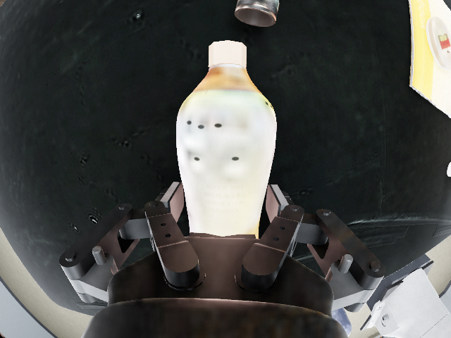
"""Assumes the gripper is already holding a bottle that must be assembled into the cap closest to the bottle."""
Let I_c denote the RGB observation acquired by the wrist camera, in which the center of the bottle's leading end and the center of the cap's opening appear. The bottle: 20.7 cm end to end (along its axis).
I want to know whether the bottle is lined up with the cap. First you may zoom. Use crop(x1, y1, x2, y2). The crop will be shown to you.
crop(120, 0, 340, 220)
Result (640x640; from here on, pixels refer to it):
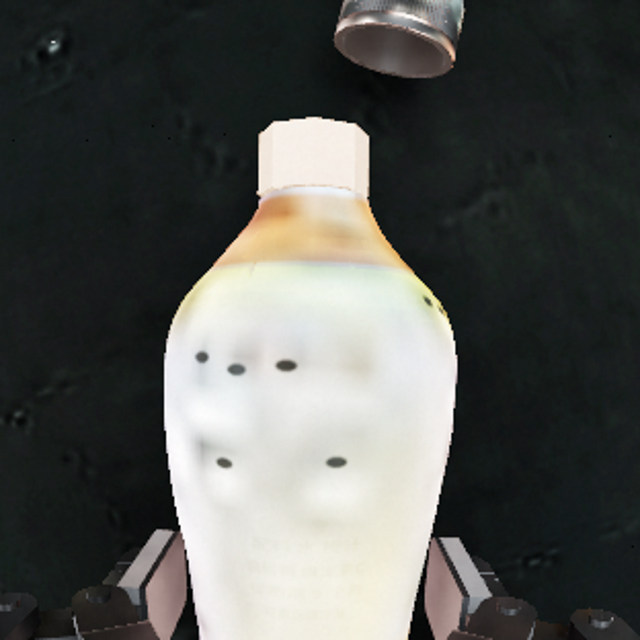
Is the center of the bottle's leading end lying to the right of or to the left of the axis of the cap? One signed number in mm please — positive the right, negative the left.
-14.0
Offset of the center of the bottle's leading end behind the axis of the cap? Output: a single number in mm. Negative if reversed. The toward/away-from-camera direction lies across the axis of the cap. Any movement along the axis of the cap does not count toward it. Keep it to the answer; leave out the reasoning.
-8.4
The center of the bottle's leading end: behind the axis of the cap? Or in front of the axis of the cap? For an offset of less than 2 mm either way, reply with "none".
in front
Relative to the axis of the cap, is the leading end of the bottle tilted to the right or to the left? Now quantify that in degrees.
left, 11.1°
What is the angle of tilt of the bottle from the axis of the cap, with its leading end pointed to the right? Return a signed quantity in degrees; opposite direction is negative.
-11.1
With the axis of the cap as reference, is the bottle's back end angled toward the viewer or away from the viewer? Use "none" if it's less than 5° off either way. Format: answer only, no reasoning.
none
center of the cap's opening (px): (393, 51)
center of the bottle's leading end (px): (314, 134)
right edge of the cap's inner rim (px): (444, 65)
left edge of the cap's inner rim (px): (342, 40)
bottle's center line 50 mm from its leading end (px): (309, 341)
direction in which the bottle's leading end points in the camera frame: [0.02, -0.95, -0.31]
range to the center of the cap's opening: 16.2 cm
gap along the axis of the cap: 30.9 mm
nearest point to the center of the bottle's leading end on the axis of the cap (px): (369, 155)
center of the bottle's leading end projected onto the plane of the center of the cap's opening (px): (341, 25)
